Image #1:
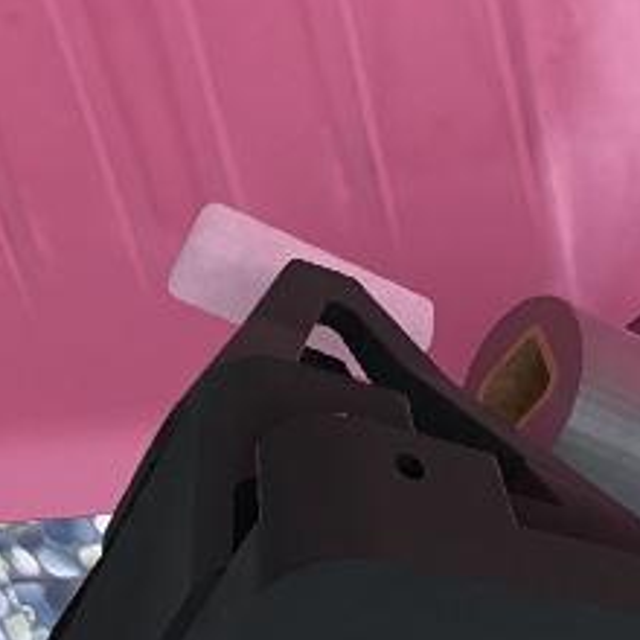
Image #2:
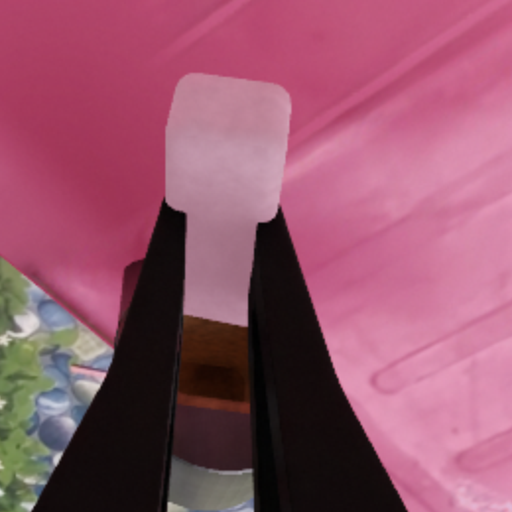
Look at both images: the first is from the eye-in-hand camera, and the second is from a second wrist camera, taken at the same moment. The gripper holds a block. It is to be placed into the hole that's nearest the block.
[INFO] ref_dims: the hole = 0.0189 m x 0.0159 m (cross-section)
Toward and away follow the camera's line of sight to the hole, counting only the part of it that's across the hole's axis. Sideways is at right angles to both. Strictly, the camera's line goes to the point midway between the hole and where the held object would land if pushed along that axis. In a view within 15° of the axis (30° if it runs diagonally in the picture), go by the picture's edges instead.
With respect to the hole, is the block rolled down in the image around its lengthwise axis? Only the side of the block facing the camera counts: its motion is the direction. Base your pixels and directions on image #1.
yes

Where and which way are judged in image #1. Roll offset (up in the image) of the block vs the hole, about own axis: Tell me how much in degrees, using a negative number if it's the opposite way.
-7

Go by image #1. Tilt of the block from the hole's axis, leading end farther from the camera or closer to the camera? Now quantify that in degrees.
closer, 9°

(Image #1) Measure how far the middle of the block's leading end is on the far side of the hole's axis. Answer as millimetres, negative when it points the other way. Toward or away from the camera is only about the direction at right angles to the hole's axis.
5

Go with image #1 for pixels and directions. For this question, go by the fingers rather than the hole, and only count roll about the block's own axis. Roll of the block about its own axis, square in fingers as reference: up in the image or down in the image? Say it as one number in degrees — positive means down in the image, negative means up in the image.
7

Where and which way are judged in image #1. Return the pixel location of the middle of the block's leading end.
(417, 347)

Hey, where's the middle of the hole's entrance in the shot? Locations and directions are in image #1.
(515, 387)

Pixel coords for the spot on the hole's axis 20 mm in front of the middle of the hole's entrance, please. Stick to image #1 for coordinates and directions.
(435, 353)

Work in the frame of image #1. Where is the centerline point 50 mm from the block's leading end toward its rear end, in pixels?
(185, 244)

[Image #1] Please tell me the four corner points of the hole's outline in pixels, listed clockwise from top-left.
(533, 331), (553, 384), (495, 446), (481, 391)

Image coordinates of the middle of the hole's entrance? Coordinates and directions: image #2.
(218, 356)

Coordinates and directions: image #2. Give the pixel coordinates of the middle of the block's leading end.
(215, 290)

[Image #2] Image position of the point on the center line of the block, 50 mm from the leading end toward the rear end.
(229, 104)

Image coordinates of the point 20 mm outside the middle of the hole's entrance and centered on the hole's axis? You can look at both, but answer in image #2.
(232, 319)

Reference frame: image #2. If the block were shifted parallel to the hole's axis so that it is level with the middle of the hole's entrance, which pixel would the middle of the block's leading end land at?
(202, 332)

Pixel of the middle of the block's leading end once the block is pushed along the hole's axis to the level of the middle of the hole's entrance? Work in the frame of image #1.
(501, 383)

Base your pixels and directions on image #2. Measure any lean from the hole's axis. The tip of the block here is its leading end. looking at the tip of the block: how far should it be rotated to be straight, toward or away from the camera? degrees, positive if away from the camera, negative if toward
+6°

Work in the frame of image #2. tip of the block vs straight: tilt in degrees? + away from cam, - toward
-6°
